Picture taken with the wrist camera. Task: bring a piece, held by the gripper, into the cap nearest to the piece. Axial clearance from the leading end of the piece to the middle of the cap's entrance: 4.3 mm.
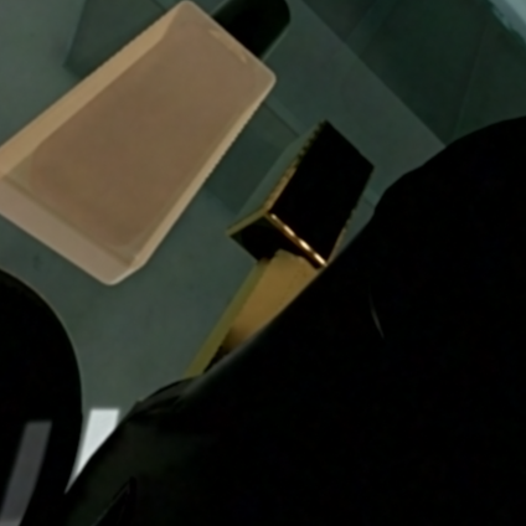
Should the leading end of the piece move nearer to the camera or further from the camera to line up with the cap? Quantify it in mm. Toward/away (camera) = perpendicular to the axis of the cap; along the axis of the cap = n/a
Further, 3.5 mm
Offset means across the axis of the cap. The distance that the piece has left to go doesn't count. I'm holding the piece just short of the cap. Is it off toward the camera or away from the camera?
It's off toward the camera.
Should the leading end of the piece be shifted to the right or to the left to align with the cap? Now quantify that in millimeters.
Left, 6.9 mm
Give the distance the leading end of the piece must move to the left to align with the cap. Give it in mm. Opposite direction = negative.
+6.9
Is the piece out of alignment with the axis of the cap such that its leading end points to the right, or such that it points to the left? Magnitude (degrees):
Right, 1 degree
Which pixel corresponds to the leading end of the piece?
(292, 273)
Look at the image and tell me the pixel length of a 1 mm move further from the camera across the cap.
1.9
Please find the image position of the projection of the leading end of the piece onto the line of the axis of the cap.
(265, 264)
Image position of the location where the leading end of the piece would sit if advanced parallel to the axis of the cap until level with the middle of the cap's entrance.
(300, 259)
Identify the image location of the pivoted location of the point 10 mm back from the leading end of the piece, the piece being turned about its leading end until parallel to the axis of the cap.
(273, 309)
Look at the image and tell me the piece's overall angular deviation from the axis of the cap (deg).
2 degrees
